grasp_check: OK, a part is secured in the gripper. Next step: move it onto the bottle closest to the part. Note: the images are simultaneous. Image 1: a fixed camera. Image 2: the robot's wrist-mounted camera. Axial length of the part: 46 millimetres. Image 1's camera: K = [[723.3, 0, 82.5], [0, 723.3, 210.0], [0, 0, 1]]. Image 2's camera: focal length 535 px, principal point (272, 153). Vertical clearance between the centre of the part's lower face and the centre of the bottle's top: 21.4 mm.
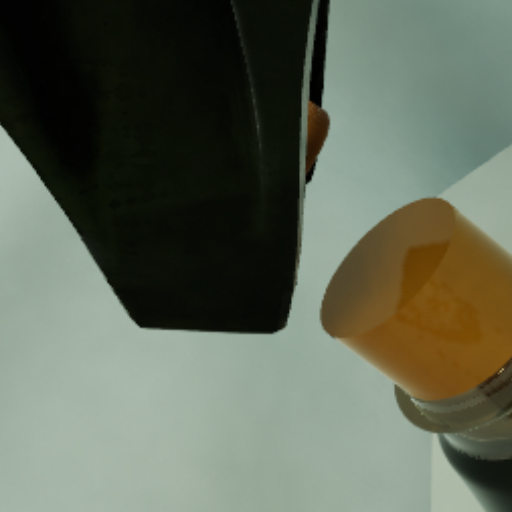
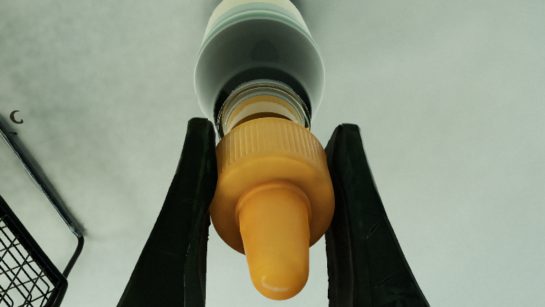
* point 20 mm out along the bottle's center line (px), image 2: (268, 181)
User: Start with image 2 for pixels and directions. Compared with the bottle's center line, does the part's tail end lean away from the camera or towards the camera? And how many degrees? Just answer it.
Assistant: 2° away
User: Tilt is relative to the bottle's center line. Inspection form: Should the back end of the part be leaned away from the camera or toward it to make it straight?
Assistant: The back end should be leaned 2° toward the camera.
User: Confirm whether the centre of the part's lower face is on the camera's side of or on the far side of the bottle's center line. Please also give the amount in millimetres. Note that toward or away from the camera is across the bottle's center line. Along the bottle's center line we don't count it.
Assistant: 4 mm to the camera's side
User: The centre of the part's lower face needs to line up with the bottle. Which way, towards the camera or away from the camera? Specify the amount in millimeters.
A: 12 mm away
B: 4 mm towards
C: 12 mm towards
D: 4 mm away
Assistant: D
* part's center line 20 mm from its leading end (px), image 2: (273, 212)
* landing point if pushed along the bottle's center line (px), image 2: (265, 138)
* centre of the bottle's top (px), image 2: (265, 150)
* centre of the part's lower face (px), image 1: (250, 195)
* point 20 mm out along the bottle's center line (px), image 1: (277, 183)
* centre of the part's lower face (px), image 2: (268, 170)
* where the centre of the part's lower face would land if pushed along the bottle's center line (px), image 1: (361, 282)
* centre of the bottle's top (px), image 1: (382, 266)
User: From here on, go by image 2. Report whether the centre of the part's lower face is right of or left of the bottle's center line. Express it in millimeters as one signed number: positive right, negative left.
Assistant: 0
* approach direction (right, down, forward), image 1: [0.79, 0.60, 0.08]
